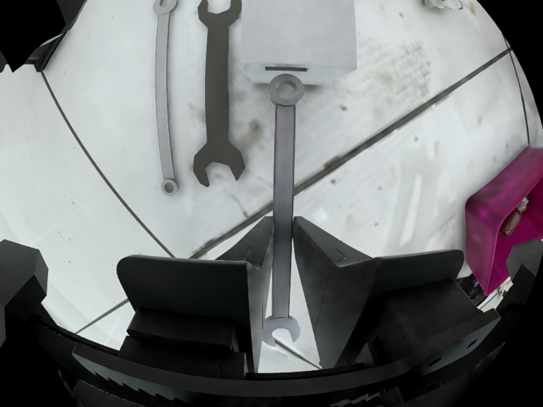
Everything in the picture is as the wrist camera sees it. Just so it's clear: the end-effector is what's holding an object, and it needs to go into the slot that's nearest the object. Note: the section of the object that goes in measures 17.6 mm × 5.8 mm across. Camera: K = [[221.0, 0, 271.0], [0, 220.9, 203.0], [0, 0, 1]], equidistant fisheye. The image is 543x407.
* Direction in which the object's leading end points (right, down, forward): [0.01, -0.99, -0.12]
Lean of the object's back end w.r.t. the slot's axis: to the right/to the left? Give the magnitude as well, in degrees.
1° right
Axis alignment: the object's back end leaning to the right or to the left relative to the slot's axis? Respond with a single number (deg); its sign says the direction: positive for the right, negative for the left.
+1
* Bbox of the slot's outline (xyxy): [265, 66, 309, 71]
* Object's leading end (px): (286, 76)
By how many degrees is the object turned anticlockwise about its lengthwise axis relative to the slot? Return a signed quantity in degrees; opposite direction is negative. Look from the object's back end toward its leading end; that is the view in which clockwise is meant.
-1
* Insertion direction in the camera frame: [0.00, -0.92, -0.39]
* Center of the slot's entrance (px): (286, 69)
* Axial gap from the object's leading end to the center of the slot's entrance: 3.9 mm
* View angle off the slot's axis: 78°
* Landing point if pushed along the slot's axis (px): (286, 68)
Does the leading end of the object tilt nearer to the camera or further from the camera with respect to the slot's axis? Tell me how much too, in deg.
16° further
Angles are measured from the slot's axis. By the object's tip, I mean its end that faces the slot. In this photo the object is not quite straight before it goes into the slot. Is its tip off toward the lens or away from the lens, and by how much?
Away from the lens, 16°
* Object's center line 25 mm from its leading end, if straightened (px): (285, 122)
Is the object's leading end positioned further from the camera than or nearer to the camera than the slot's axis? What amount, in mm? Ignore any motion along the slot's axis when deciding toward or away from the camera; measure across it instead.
Unclear from this view: somewhere between 3.0 mm nearer and 8.0 mm further. A closer look or another angle would help.
